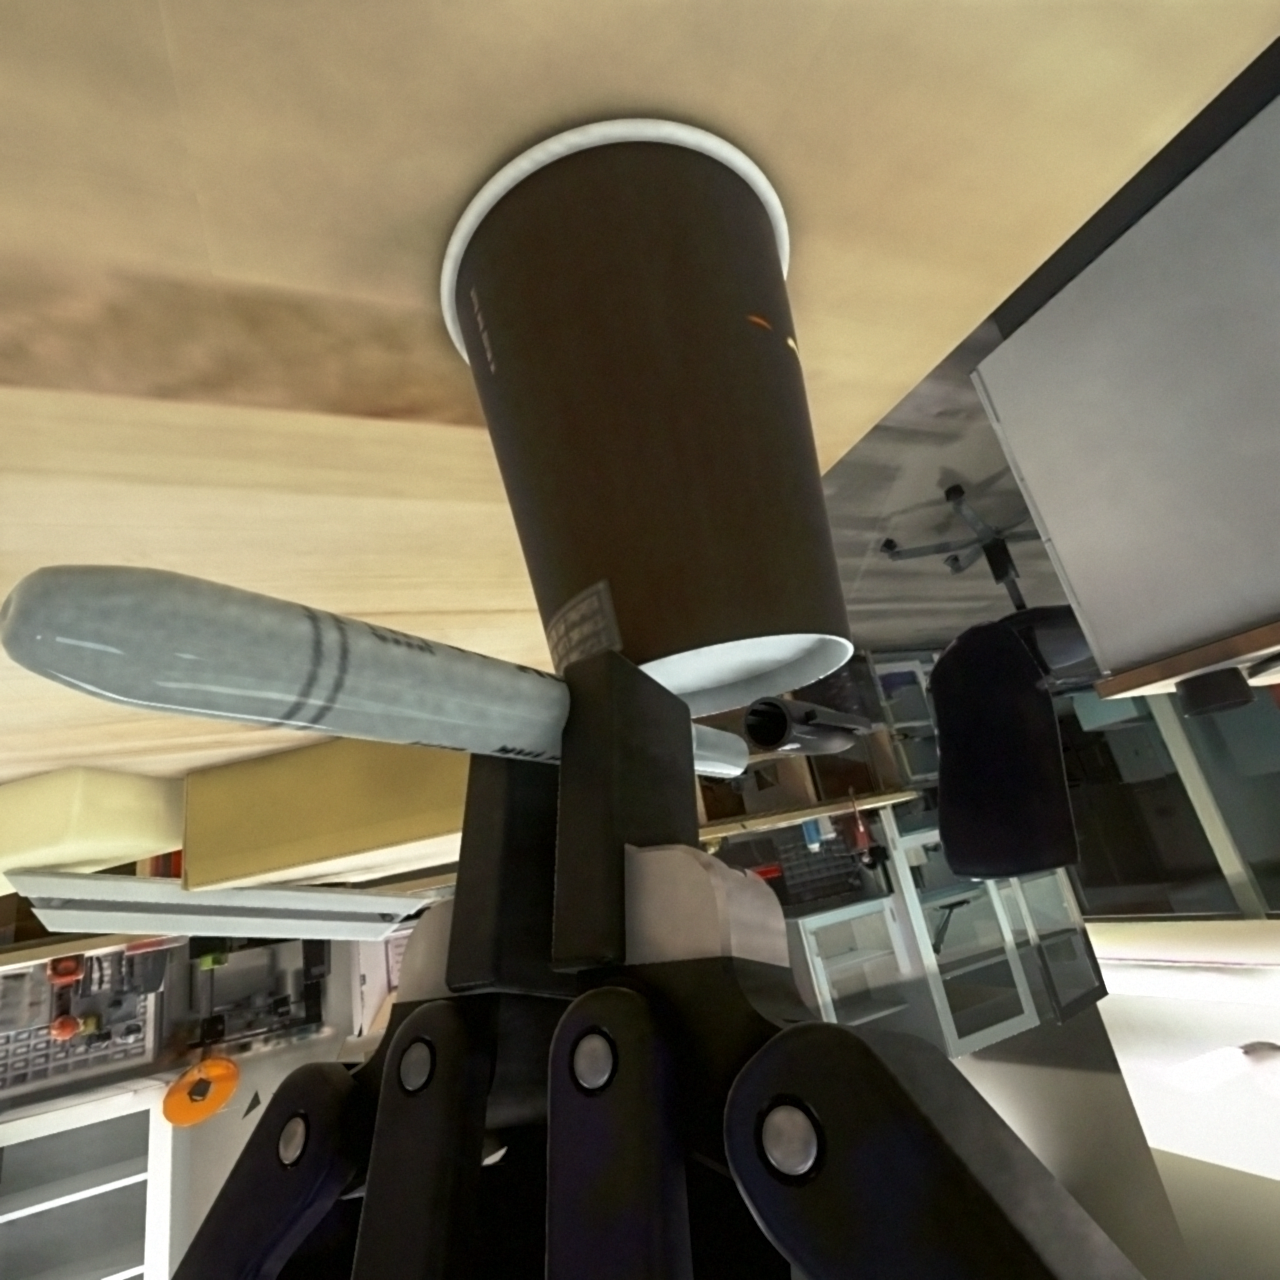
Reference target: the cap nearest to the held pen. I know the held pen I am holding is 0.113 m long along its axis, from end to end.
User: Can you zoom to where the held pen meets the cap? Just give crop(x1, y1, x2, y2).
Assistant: crop(630, 660, 840, 870)
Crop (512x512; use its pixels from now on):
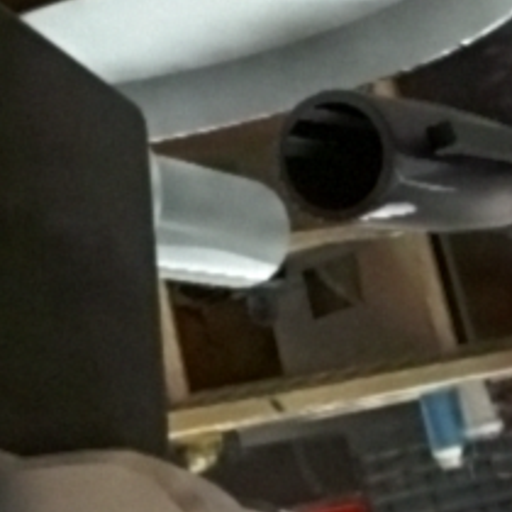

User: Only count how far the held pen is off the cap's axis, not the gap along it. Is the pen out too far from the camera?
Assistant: No

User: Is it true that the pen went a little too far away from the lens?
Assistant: No

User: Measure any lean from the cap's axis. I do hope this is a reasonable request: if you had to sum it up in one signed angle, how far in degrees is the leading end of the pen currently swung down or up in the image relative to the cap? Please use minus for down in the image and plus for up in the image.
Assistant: -4°

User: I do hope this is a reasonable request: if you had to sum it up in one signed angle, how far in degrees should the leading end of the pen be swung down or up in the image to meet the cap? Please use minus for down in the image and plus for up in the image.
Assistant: +4°

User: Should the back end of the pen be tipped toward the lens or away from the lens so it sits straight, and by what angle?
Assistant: Away from the lens, 6°

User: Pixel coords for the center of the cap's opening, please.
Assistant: (333, 155)

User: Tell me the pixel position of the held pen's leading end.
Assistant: (240, 232)

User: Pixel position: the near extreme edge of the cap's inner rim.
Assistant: (383, 159)

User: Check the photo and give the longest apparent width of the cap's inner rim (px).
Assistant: 110

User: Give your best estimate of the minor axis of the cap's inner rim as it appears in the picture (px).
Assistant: 98

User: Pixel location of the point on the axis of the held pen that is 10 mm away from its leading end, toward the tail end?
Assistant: (187, 221)

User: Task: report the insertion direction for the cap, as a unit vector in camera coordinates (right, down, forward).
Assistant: [0.61, 0.16, 0.77]

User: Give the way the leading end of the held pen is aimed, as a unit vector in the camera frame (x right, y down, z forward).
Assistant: [0.52, 0.22, 0.82]

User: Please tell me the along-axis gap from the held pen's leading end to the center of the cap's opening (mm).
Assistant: 20.7

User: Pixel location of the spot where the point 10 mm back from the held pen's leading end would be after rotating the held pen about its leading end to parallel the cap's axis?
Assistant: (174, 229)

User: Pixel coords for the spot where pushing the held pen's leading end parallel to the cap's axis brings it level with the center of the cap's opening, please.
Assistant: (354, 237)
